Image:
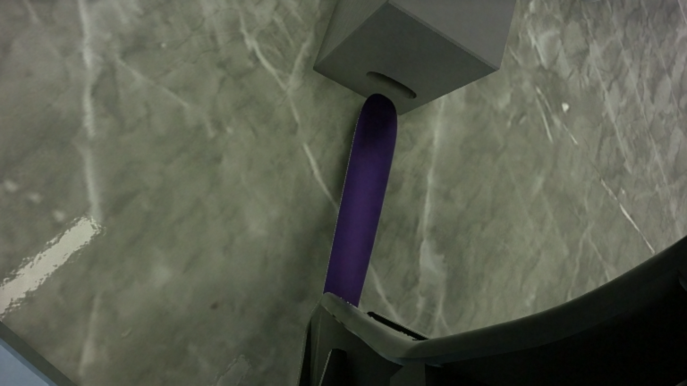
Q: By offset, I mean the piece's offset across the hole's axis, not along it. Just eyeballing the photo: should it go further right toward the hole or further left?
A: It should go further right.
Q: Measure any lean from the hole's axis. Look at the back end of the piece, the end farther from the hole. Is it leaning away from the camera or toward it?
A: Toward it
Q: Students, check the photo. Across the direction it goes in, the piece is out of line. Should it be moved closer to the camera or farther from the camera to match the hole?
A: Closer
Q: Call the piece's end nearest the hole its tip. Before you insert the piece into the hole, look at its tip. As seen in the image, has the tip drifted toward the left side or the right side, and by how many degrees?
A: The left side, 3.8 degrees
